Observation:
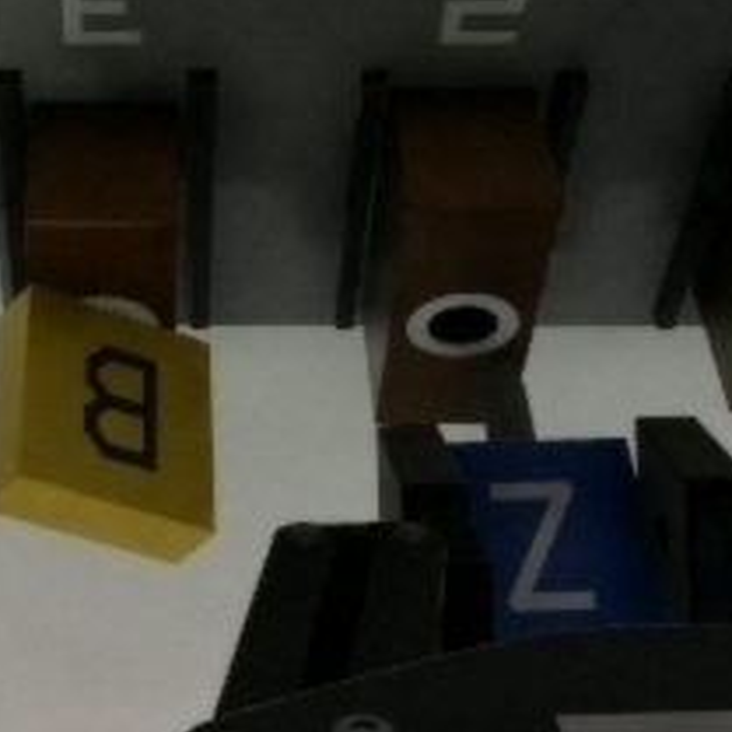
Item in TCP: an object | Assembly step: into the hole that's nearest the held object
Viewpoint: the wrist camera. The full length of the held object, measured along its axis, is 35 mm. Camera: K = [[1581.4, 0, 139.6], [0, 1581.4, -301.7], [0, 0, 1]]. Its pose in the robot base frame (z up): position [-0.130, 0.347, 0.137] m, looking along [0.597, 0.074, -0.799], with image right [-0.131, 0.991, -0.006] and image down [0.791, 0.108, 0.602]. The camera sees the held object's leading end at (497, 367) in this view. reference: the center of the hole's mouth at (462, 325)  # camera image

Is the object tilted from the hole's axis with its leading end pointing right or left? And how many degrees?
Left, 0.7°
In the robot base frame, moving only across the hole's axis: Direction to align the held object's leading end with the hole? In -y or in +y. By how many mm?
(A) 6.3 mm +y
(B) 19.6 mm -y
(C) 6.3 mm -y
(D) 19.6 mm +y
C
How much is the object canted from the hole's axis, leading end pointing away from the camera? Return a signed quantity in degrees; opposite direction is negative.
-4.9
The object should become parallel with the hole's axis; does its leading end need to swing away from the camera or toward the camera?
Away
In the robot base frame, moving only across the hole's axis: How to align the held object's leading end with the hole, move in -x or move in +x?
-x
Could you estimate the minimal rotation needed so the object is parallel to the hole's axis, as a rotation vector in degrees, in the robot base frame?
[2, -4, 0]
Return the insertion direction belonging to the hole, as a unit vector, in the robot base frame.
[0.00, 0.00, -1.00]
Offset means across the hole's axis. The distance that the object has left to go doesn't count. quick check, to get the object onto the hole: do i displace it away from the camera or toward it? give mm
toward the camera, 9.1 mm
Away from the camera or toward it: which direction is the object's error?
Away from the camera.
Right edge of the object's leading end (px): (517, 364)
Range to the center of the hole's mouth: 21.8 cm
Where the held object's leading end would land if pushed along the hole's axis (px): (496, 361)
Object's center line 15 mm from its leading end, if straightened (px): (519, 484)
